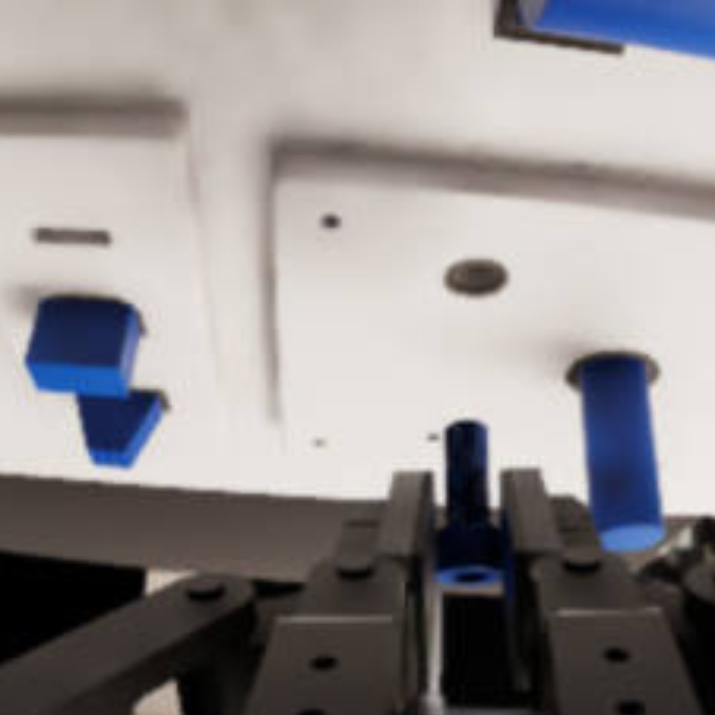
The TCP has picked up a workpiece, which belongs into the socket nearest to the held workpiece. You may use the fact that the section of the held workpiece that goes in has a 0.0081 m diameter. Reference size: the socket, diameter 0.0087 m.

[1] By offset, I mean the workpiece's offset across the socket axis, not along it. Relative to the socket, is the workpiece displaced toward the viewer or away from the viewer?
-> Away from the viewer
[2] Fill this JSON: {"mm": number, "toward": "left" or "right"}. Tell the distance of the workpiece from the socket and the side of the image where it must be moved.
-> {"mm": 2.5, "toward": "right"}
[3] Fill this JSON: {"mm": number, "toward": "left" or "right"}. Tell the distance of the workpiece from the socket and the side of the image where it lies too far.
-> {"mm": 2.5, "toward": "left"}
